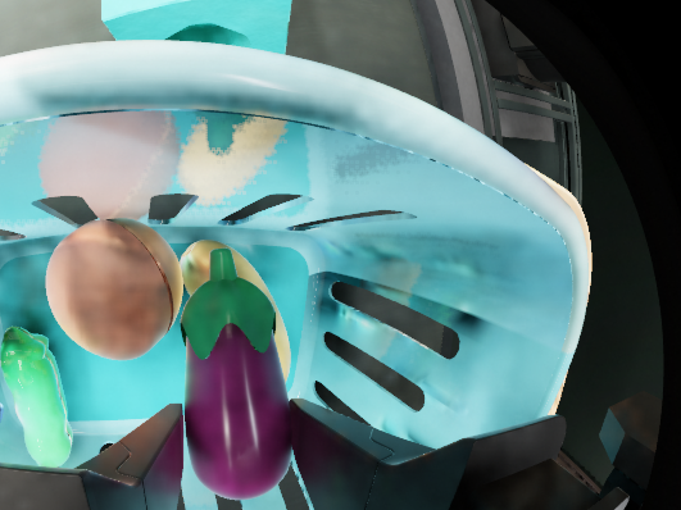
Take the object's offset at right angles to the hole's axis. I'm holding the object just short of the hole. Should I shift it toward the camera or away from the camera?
I should shift it toward the camera.

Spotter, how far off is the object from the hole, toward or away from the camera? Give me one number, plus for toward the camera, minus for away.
-2 mm

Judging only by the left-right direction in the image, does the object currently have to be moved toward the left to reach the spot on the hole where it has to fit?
No

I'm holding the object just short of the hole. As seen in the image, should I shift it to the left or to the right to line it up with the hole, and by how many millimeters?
To the right, 2 mm

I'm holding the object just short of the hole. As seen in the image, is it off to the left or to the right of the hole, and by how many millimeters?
To the left, 2 mm
